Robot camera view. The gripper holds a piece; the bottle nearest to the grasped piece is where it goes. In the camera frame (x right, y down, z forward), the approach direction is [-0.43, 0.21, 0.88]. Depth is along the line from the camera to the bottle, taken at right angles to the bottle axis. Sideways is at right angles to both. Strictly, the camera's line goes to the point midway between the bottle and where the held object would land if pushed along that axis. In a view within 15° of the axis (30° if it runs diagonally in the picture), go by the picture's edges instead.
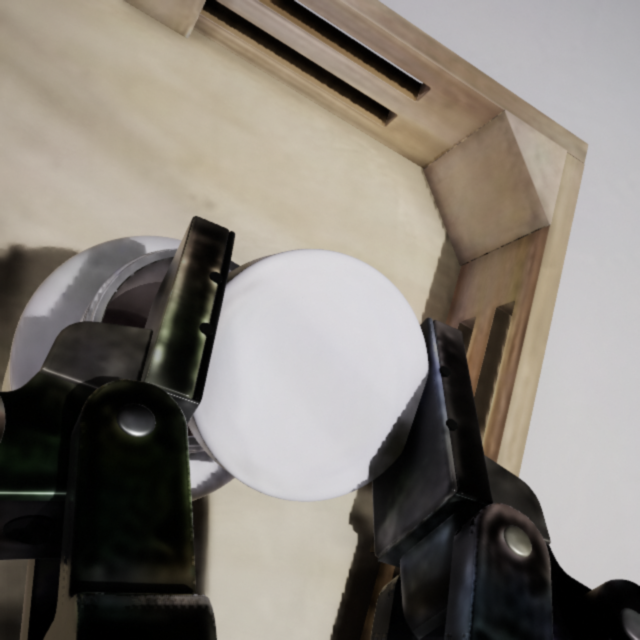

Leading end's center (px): (295, 370)
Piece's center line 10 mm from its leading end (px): (313, 374)
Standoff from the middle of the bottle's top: 7 mm
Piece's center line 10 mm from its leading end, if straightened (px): (320, 361)
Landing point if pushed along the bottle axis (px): (279, 376)
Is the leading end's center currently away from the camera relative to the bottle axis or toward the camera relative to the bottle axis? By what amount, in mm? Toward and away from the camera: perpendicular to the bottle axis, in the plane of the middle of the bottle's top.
Away, 12 mm
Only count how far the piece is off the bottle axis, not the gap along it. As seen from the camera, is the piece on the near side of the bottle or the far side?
far
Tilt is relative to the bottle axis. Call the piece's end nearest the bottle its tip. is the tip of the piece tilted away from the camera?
yes
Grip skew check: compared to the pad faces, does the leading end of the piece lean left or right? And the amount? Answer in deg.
0°
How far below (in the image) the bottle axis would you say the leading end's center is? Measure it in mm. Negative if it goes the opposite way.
+12
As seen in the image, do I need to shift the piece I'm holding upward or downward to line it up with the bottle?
upward
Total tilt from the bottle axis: 14°
